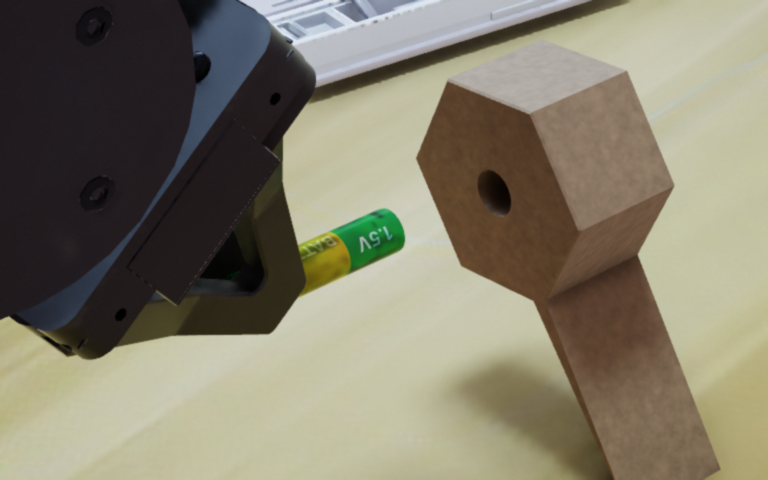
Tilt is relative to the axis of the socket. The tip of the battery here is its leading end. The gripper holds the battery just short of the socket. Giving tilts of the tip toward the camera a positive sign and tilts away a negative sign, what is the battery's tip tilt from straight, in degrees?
-1.7°

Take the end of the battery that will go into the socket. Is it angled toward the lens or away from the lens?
Away from the lens

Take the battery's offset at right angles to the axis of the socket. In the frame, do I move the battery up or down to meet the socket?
down

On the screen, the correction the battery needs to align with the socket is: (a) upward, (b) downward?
(b) downward

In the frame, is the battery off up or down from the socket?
up

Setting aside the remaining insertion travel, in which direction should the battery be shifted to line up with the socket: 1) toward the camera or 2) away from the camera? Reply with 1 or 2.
2

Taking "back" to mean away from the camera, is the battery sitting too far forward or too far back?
too far forward

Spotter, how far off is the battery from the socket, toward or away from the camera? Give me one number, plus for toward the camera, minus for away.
+2 mm
